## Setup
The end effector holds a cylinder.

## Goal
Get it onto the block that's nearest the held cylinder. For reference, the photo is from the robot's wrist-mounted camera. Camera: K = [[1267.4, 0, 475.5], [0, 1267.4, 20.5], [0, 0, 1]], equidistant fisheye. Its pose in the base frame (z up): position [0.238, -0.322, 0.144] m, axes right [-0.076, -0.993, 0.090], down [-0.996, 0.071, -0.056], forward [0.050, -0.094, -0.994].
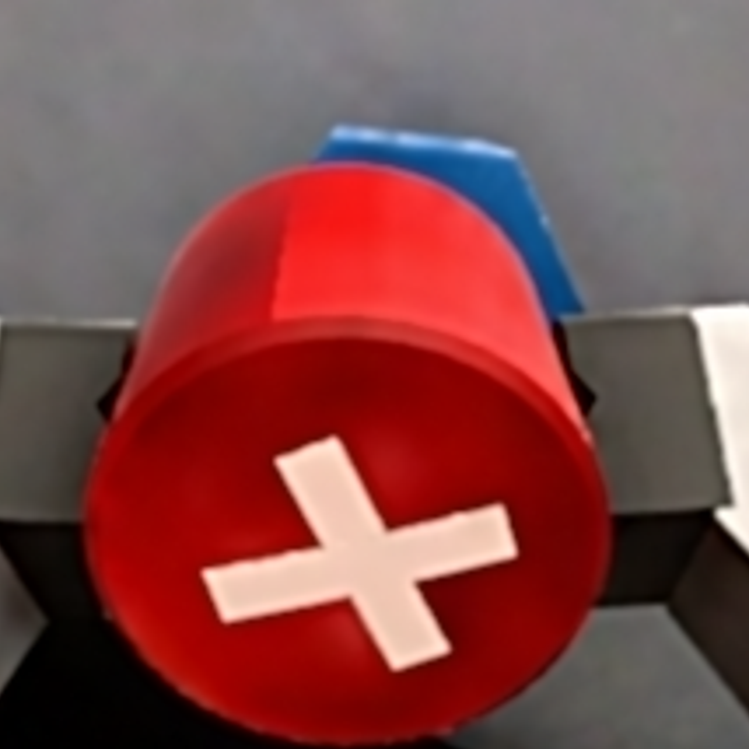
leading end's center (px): (347, 347)
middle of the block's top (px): (407, 305)
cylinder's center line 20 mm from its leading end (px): (347, 471)
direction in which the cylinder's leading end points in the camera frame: [-0.09, -0.16, 0.98]
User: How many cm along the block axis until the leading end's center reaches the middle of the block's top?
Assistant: Can't tell exactly when looking along the axis: probably 0.90 to 2.20 cm. A look from the side would help.
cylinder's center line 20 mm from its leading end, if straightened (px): (345, 408)
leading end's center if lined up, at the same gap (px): (413, 329)
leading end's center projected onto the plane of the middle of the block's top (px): (349, 321)
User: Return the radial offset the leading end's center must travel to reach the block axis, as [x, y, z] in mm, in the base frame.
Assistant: [1.1, -5.3, 0.0]
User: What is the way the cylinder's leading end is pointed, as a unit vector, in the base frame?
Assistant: [0.22, -0.01, -0.98]
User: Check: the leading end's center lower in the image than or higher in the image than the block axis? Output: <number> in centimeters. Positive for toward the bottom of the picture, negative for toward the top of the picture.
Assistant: 0.15
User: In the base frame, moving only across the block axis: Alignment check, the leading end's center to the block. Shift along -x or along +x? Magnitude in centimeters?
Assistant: 0.11 cm +x
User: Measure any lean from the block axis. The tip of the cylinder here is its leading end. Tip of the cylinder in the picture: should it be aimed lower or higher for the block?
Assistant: lower
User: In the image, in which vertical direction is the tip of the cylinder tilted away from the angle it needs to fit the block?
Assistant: Up
